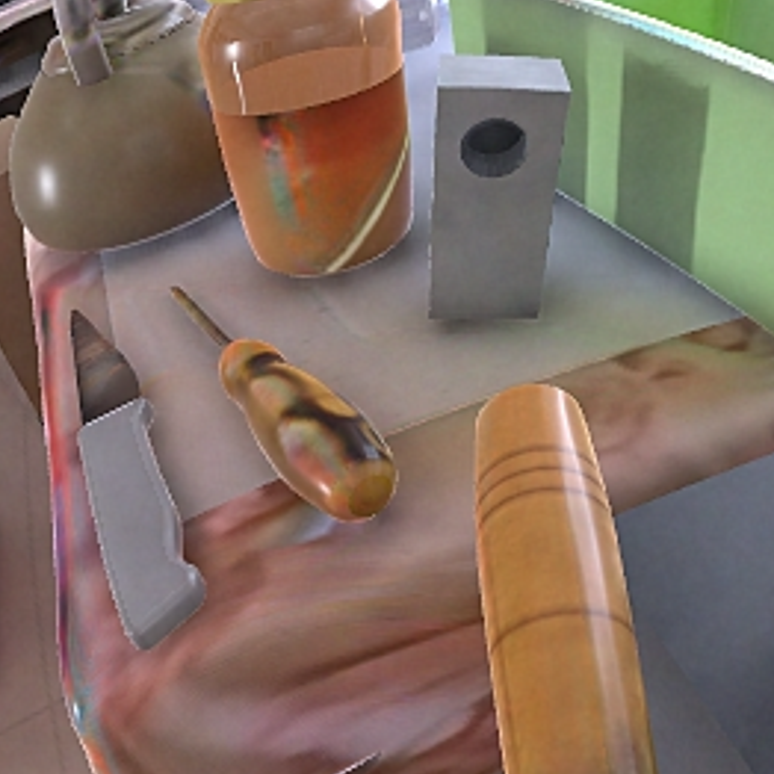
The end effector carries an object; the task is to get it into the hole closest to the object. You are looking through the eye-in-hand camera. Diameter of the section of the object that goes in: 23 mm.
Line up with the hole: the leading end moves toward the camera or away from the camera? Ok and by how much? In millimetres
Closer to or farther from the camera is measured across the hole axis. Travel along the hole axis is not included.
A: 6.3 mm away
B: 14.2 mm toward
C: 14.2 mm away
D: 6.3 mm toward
C
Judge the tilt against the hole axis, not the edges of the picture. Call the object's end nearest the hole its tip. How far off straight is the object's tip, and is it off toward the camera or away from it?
2°, away from the camera
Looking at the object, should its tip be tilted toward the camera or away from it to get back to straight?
toward
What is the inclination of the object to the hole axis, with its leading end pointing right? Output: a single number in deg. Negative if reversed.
0
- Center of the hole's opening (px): [494, 148]
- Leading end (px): [529, 425]
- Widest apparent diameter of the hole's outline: 70 px
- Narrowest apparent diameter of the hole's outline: 59 px
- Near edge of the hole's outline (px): [491, 118]
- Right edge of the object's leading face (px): [583, 417]
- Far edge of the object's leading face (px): [534, 463]
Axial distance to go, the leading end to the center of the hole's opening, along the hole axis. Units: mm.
Can't tell exactly from this far: roughly 137 to 168 mm. A closer look would help.
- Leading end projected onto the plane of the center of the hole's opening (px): [491, 113]
